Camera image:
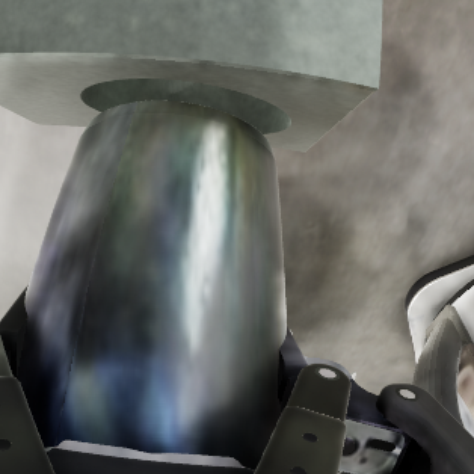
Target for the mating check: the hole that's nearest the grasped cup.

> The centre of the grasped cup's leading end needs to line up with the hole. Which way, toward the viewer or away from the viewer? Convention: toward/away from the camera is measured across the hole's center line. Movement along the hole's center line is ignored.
away
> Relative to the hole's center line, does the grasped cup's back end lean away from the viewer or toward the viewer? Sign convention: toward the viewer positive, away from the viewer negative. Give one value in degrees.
17
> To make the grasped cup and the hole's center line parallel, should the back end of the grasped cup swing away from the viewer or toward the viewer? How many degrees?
away, 17°
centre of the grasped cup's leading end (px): (178, 149)
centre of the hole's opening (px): (185, 111)
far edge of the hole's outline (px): (182, 130)
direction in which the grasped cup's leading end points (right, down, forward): [0.11, -0.98, 0.16]
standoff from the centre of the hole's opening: 16 mm
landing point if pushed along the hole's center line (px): (185, 99)
